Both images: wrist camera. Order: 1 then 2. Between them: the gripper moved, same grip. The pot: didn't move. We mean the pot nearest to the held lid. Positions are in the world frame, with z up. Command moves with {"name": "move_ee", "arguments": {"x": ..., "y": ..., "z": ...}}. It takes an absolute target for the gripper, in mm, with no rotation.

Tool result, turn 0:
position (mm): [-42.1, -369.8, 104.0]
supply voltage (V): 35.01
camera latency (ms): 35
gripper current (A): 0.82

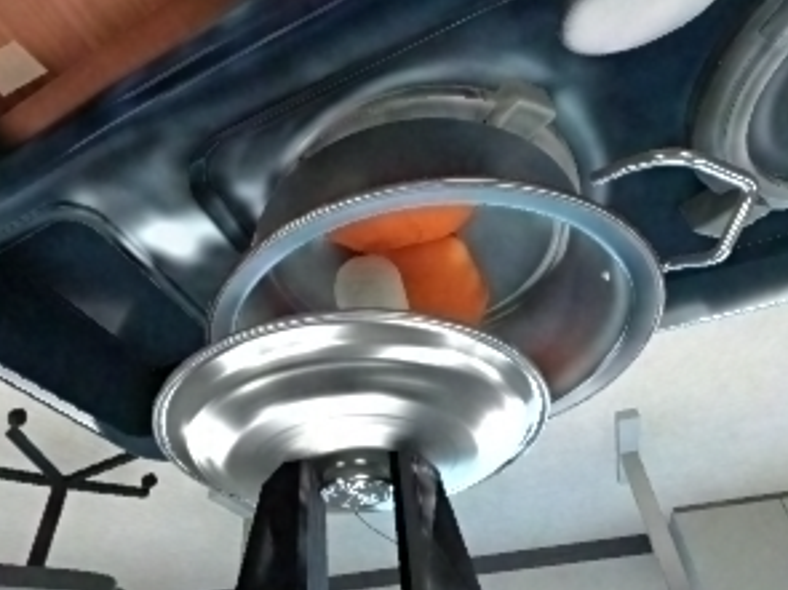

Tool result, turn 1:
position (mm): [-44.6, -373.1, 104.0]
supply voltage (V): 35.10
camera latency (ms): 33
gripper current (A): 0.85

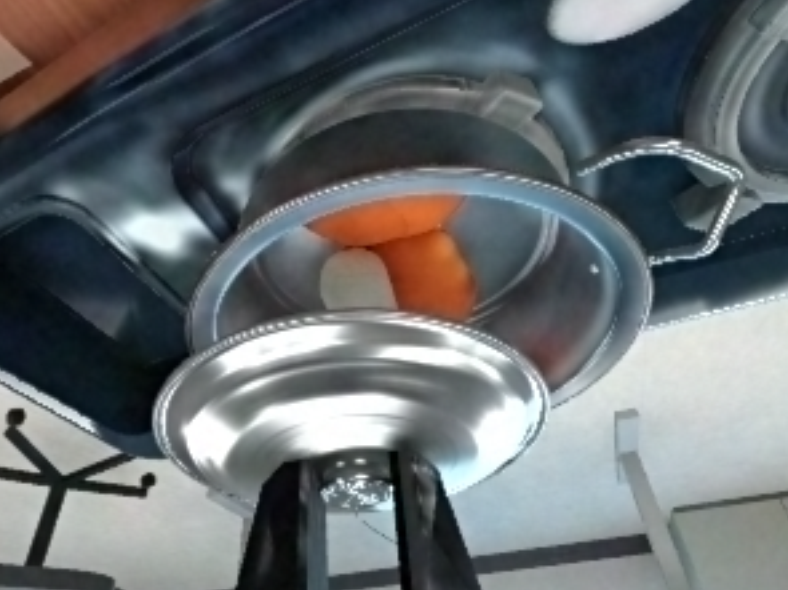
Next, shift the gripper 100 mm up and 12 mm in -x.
{"name": "move_ee", "arguments": {"x": -56.6, "y": -373.1, "z": 204.0}}
